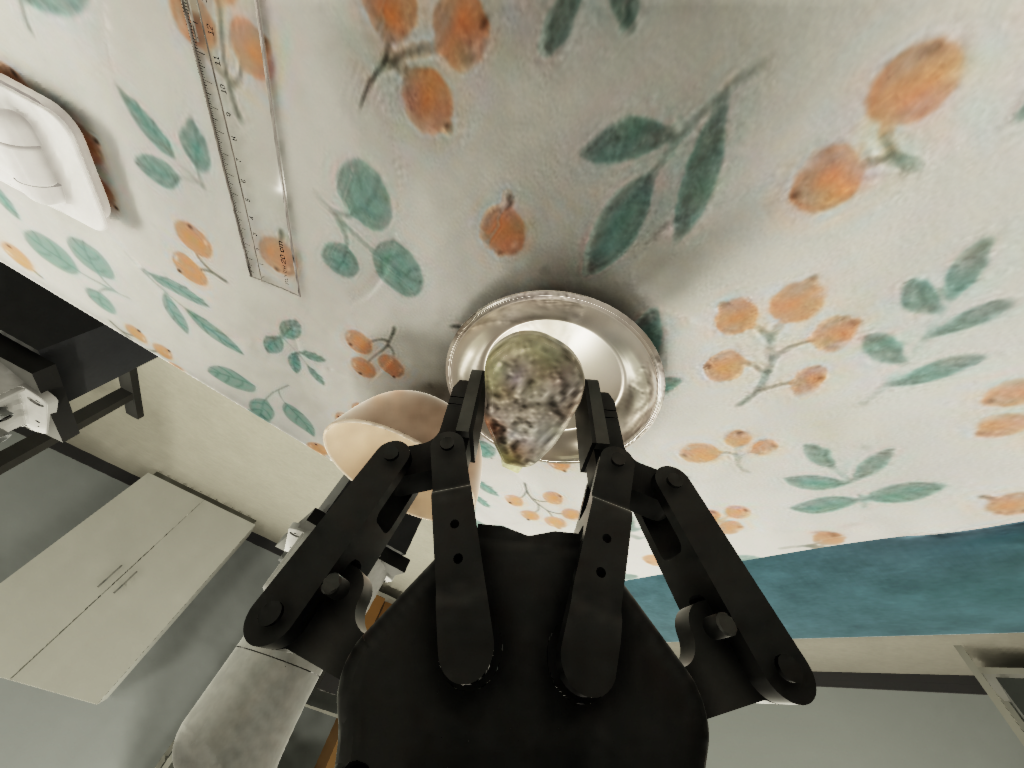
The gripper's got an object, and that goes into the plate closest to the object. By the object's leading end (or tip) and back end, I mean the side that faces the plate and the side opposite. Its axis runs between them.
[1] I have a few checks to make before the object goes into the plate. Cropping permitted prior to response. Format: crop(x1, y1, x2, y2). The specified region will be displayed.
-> crop(270, 50, 770, 550)
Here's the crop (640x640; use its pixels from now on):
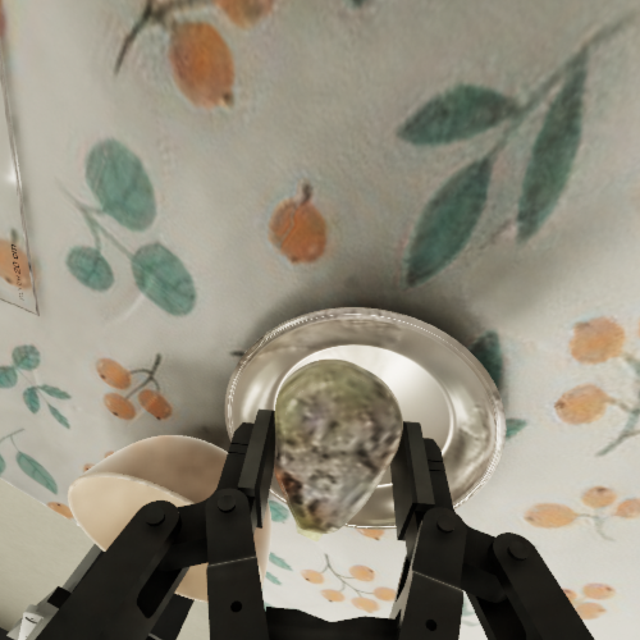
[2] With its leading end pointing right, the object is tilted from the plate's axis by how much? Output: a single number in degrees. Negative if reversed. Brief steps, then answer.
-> Leading end at (333, 451)
10 mm back along its center line: (333, 468)
If it were straight, that would be at (329, 468)
The difference has a component of 3.9 px right
At about 2.68 px/mm, that's 3.9 / 2.68 = 1.5 mm
Its back end leans asin(1.5 / 10) = 9° that way, so its leading end points left
=> -9
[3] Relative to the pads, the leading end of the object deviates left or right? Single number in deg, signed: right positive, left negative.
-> 0
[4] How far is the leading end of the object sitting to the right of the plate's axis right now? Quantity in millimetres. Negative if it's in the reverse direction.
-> -8.3
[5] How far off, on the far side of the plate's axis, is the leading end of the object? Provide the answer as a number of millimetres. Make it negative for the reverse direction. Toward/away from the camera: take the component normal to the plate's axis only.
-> -28.8
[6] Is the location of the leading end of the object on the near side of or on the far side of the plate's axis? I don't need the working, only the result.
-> Near side
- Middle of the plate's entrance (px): (354, 442)
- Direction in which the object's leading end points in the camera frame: [0.06, -0.61, 0.79]
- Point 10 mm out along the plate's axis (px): (352, 455)
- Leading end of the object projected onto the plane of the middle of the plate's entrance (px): (348, 393)
